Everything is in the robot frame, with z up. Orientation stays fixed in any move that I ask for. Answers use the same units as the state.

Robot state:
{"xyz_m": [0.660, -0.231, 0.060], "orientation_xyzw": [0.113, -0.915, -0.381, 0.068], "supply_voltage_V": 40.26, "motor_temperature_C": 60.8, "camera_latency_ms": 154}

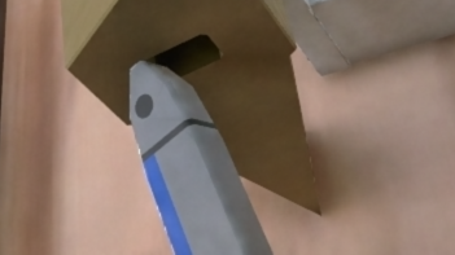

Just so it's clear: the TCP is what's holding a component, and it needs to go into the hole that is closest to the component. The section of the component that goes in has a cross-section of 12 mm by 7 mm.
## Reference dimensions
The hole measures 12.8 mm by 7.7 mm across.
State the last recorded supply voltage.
40.26 V
